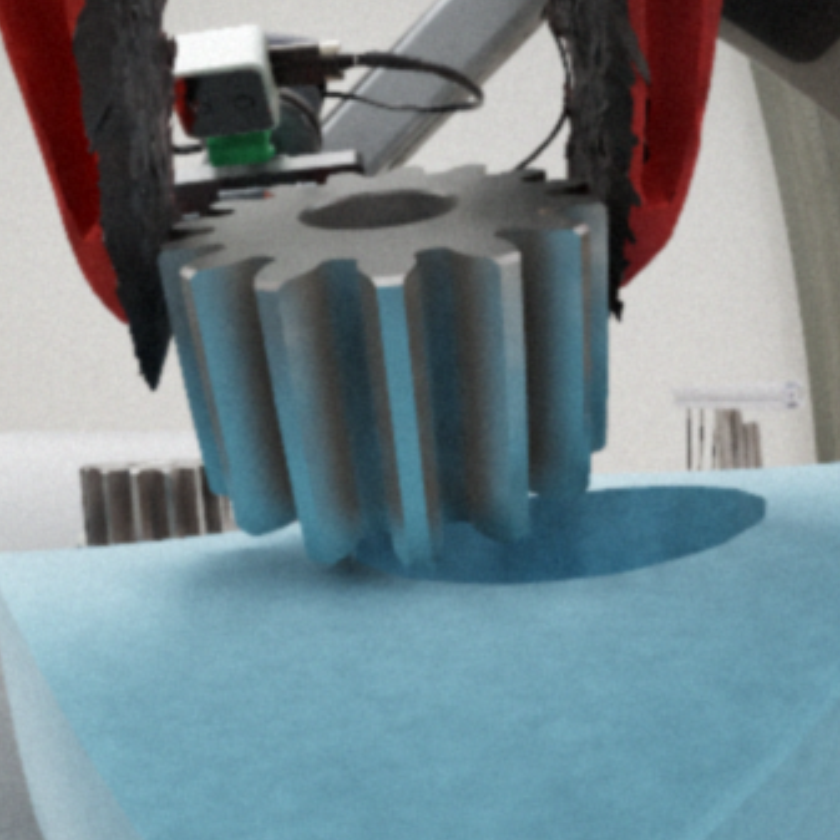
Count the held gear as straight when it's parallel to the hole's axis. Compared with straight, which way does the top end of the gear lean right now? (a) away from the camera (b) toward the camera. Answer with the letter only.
b

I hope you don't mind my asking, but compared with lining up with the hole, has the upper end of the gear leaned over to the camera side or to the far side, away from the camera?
Camera side

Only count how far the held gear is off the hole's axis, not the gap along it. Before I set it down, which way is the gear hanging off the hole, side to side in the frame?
Left

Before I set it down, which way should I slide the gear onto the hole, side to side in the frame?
Right
